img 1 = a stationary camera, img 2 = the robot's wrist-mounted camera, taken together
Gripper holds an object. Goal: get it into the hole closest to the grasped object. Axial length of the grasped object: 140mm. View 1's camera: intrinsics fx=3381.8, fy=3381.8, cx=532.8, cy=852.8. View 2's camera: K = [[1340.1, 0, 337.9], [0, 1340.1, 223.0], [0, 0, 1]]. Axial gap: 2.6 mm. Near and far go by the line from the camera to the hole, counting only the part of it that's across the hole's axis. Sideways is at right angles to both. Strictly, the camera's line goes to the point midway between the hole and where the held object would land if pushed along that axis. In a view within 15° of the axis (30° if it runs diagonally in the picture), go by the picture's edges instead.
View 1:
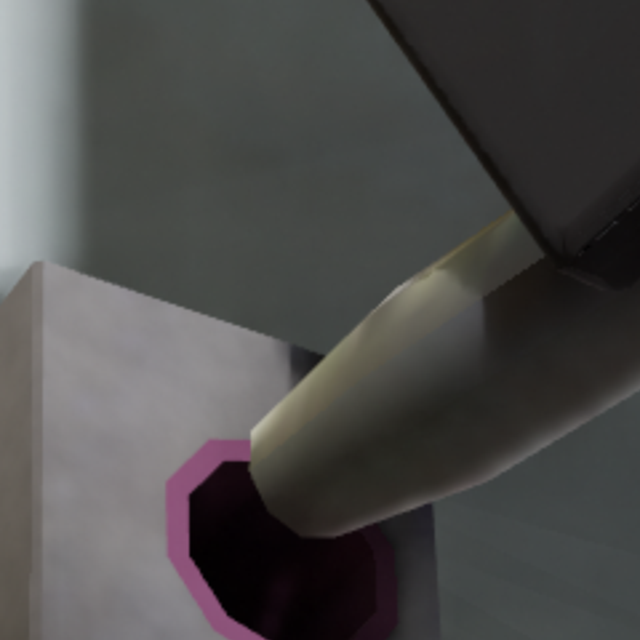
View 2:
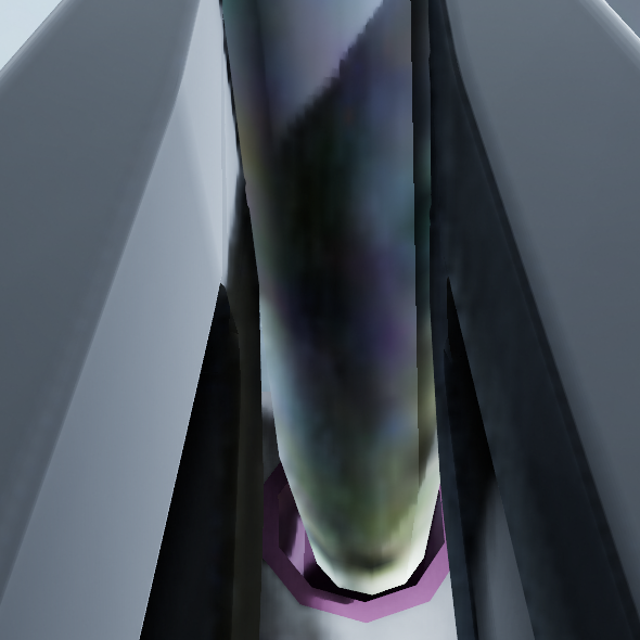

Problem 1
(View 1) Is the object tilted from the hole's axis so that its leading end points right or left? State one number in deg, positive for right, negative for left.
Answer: -9

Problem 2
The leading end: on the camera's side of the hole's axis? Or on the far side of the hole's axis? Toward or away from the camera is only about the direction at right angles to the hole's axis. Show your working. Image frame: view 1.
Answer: View 1: leading end at [305, 473], hole at [283, 555]
View 2: leading end at [369, 543], hole at [360, 517]
Let g be the gap along the axis, d the offset away from view 1's camera, and s the offset to the right in view 1
s ≈ -1.9 mm
In view 1 it looks 3.4 mm out along the axis: 0.7 g + 0.71 d + 0.01 s = 3.4
In view 2 it looks -1.4 mm out along the axis: 0.44 g - 0.8 d + 0.41 s = -1.4
Solving: g = 2.6 mm, d = 2.2 mm
Answer: Far side

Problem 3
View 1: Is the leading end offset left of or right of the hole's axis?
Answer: Left
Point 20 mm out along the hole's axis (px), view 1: [514, 317]
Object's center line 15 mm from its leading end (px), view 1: [500, 346]
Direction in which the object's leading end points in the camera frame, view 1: [-0.61, 0.28, 0.74]
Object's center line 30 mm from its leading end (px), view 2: [344, 145]
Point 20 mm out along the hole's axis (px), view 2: [380, 336]
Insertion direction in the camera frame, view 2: [-0.04, 0.62, 0.79]
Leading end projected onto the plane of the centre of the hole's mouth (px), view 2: [367, 562]
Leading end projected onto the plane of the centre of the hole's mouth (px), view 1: [277, 502]

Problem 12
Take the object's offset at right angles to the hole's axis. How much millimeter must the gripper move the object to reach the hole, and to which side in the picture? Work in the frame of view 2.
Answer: 0.7 mm to the left

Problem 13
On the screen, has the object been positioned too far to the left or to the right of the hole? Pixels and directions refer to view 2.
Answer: It has been positioned too far to the right.
